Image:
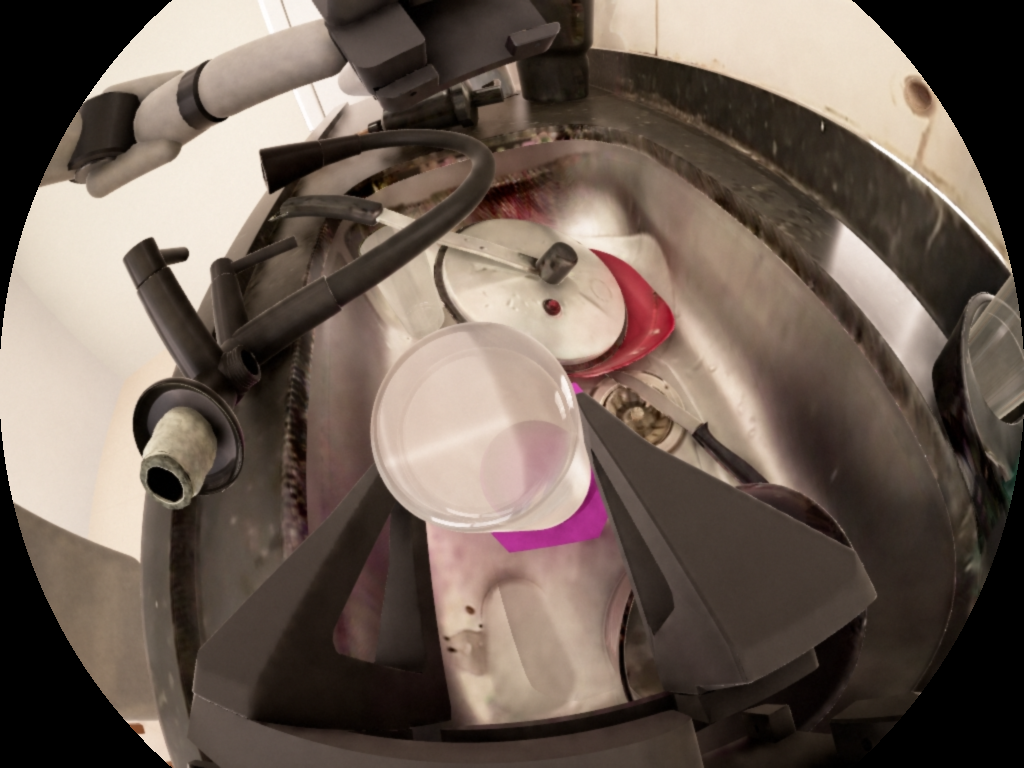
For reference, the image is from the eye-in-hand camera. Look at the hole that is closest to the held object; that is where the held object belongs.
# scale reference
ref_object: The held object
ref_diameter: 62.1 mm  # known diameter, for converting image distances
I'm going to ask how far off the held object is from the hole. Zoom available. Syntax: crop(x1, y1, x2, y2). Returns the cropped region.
crop(370, 248, 890, 768)
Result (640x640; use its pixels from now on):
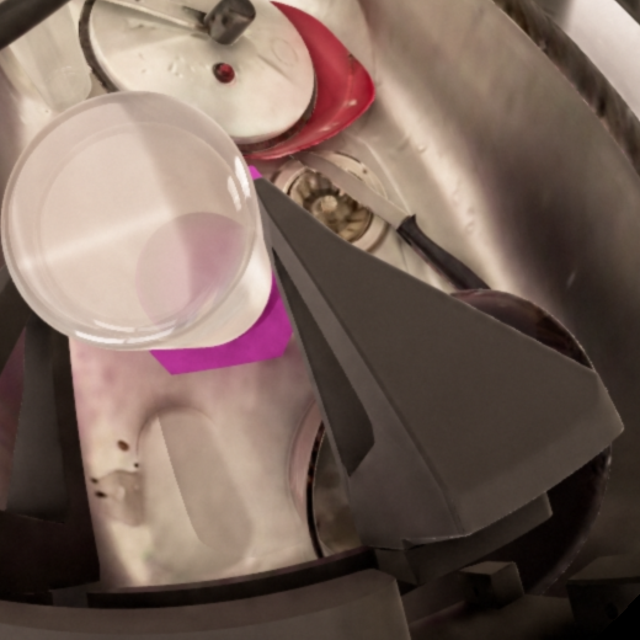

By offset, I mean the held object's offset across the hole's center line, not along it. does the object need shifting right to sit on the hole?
yes

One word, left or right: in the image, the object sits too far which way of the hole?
left

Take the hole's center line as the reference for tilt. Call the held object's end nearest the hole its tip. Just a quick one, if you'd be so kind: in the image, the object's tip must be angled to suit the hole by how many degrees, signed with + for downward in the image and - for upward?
-17°

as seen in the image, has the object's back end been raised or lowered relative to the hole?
it's been raised.

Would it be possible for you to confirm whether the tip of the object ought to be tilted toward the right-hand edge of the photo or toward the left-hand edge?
It ought to be tilted toward the left-hand edge.

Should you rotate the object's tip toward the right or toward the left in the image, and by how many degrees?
Toward the left, 5°

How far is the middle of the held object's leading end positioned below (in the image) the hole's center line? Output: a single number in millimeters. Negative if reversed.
-2.2

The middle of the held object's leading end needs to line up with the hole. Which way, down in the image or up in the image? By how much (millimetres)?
2.2 mm down
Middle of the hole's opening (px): (211, 276)
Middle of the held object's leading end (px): (201, 277)
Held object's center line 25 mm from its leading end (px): (195, 273)
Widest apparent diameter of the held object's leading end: 140 px
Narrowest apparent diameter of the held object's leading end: 137 px
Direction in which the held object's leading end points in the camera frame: [0.14, 0.31, 0.94]
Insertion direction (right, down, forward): [0.05, 0.01, 1.00]
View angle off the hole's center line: 14°

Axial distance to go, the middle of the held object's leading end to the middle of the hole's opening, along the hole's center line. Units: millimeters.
Can't tell exactly from nearly end-on: probably 0 to 21 mm. A look from the side would help.
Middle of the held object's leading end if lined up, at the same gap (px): (212, 282)
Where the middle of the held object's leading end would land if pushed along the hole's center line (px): (200, 272)
